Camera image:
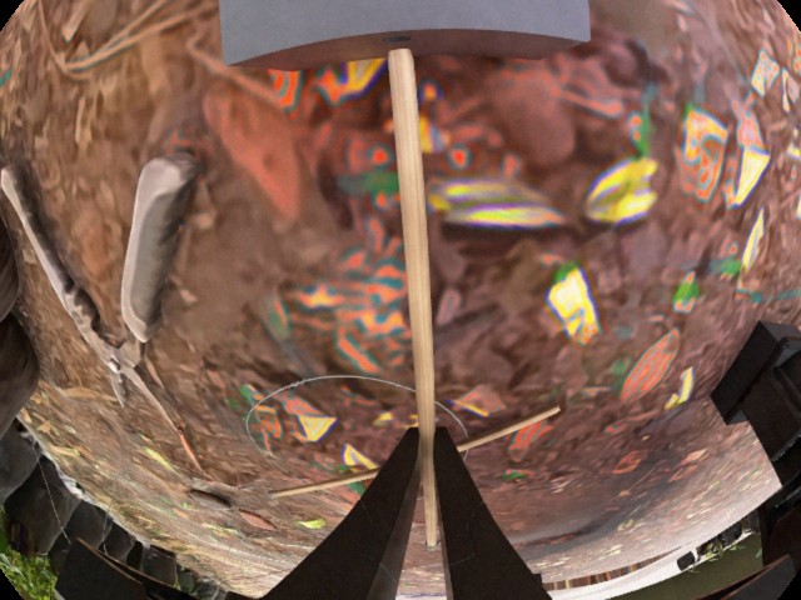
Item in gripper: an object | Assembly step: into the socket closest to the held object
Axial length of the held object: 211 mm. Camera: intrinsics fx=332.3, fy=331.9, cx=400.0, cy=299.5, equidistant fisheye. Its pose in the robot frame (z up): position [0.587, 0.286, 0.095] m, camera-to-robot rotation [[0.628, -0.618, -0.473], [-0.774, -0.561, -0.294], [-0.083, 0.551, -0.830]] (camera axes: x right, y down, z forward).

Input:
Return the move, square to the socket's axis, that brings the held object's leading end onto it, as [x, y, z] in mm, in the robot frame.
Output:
[-0.5, 0.5, -1.5]
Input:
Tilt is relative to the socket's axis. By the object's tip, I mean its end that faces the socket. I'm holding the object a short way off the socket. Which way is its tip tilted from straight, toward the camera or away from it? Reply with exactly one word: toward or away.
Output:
away
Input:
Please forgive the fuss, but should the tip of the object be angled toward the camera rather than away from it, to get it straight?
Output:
Yes
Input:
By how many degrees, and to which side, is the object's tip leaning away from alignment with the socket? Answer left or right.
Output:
2 degrees, left
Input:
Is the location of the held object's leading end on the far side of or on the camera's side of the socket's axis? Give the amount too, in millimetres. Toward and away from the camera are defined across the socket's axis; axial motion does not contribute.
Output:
1.5 mm to the camera's side
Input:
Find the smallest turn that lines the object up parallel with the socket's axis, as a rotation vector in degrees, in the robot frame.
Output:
[5, -5, -2]
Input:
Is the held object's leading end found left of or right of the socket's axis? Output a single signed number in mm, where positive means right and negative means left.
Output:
0.6
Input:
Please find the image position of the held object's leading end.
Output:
(400, 51)
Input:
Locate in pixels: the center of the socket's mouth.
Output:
(396, 39)
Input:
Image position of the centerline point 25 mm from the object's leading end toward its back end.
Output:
(409, 163)
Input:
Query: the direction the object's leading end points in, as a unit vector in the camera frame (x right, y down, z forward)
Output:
[-0.08, -0.89, -0.44]
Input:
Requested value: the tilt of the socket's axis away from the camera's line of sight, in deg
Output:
78
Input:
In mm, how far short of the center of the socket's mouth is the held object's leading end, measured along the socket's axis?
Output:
3.1 mm
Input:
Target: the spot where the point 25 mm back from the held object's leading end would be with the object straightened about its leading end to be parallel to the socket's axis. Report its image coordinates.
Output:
(406, 162)
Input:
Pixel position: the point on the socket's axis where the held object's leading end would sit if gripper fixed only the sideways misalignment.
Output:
(397, 52)
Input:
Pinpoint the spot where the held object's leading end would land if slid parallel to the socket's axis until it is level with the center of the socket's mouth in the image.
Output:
(399, 37)
